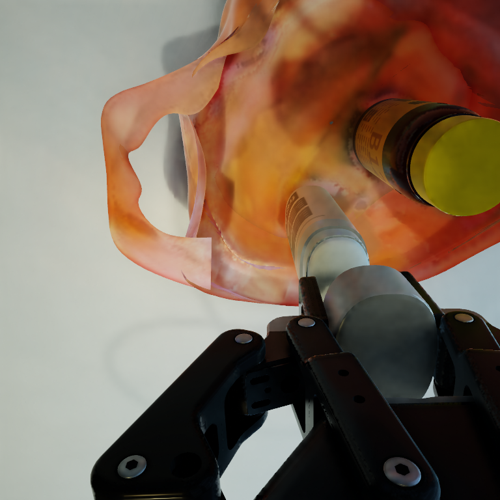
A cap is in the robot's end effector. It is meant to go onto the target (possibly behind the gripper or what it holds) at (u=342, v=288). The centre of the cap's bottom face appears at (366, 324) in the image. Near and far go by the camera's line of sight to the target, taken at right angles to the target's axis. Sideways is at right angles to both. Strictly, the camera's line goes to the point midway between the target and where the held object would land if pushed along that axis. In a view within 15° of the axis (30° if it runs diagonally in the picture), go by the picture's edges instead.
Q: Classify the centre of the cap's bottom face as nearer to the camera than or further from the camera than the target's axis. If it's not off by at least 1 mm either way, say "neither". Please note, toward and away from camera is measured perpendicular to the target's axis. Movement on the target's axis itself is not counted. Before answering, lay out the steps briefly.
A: Leading end at (366, 324), target at (342, 288)
Gap along the axis ≈ 36.2 mm
Pushed straight on, it lands at (344, 279)
Its miss has a component of 6.5 px nearer to the camera
Scale that way ≈ 2.11 px/mm
Offset = 6.5 / 2.11 = 3.1 mm
Answer: Nearer

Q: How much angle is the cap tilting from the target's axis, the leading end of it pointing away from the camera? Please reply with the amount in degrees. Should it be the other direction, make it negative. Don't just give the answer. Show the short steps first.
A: Leading end at (366, 324)
20 mm back along its center line: (384, 357)
If it were straight, that would be at (384, 358)
The difference has a component of 0.8 px nearer to the camera
At about 2.78 px/mm, that's 0.8 / 2.78 = 0.3 mm
Its tail end leans asin(0.3 / 20) = 1° that way, so its leading end points further from the camera
Answer: 1

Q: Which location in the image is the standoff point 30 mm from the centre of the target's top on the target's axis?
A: (359, 324)
